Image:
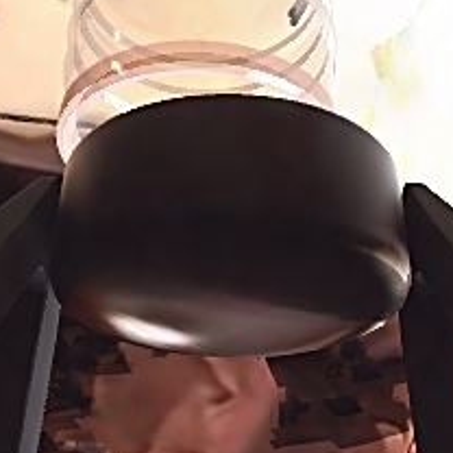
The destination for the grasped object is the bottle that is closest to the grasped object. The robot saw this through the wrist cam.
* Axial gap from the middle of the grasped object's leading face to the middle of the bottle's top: 5 mm
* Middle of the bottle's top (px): [197, 155]
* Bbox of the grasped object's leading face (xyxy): [66, 91, 398, 260]
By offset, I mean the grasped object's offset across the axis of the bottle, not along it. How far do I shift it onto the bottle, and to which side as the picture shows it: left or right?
6 mm to the left
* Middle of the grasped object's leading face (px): [231, 192]
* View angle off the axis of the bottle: 57°
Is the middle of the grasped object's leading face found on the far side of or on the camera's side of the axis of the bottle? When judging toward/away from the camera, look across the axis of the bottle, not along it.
Far side
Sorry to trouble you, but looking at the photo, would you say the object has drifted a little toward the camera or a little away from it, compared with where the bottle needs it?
away
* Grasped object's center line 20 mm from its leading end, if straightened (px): [231, 307]
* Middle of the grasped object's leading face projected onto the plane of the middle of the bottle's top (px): [231, 164]
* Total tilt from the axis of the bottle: 1°
